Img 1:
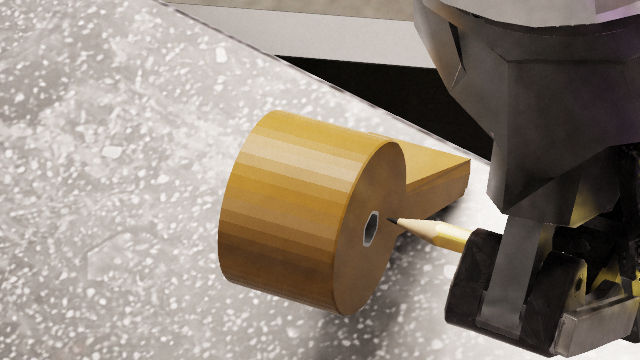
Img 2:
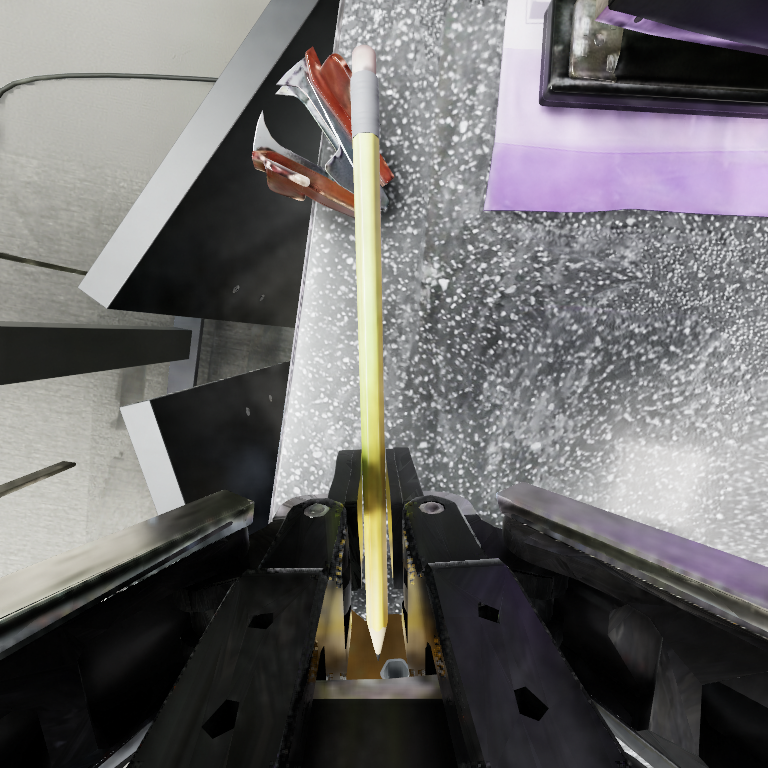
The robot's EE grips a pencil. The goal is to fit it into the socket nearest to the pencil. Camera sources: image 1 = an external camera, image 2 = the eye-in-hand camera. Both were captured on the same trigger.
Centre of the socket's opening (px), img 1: (370, 228)
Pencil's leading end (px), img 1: (386, 218)
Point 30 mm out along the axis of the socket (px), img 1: (472, 257)
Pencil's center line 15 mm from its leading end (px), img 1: (436, 233)
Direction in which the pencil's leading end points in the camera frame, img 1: [-0.90, -0.26, 0.35]
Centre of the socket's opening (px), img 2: (396, 672)
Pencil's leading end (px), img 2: (378, 660)
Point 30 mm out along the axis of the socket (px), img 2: (393, 595)
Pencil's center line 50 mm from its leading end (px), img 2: (375, 531)
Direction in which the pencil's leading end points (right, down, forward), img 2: [0.02, 0.99, 0.15]
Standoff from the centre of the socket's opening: 1.8 mm
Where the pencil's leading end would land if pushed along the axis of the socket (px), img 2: (378, 664)
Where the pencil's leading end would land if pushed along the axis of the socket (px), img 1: (380, 216)
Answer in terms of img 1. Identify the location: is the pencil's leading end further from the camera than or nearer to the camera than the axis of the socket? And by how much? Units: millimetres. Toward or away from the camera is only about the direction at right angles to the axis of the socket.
Further, 5.7 mm
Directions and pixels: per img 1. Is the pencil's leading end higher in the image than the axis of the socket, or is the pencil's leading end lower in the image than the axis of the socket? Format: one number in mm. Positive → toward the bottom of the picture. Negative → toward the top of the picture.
-3.9
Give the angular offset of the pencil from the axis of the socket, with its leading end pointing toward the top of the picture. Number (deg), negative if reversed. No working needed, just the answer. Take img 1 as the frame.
0.7
